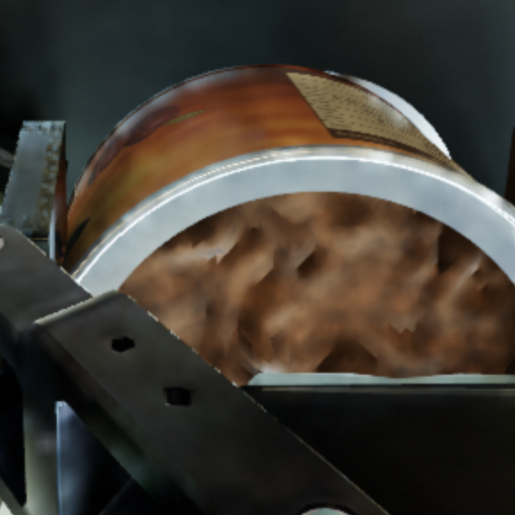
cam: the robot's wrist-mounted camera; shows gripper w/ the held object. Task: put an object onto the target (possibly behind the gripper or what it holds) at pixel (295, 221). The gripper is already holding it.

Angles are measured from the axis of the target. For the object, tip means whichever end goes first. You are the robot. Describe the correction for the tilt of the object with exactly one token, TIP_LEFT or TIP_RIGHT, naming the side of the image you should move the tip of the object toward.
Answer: TIP_RIGHT
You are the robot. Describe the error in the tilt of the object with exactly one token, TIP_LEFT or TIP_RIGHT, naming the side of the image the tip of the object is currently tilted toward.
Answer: TIP_LEFT
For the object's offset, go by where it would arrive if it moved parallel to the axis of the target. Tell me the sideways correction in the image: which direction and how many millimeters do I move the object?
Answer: Right, 9 mm
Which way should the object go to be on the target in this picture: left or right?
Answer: right
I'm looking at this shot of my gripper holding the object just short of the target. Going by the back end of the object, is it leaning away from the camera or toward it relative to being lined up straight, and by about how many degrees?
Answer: Toward the camera, 10°
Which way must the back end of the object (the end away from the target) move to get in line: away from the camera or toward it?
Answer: Away from the camera
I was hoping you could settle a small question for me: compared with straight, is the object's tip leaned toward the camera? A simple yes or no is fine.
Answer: No
